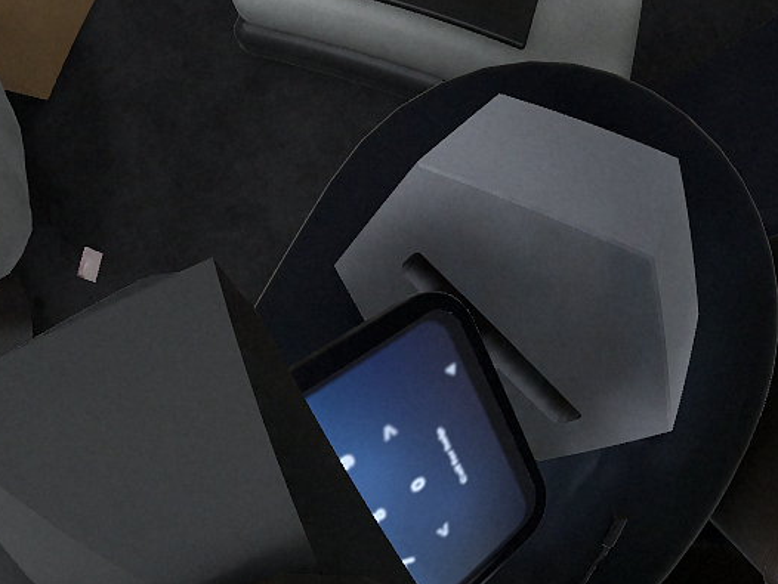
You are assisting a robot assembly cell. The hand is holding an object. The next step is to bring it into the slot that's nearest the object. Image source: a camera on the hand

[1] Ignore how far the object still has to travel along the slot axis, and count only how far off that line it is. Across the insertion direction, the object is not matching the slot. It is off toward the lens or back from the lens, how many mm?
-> Toward the lens, 17.8 mm.
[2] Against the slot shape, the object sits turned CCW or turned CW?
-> CW
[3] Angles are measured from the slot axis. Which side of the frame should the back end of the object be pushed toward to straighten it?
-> Right
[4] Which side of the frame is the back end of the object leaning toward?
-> Left
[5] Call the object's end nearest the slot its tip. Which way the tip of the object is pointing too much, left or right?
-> It points too much to the right.
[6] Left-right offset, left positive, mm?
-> -11.9 mm
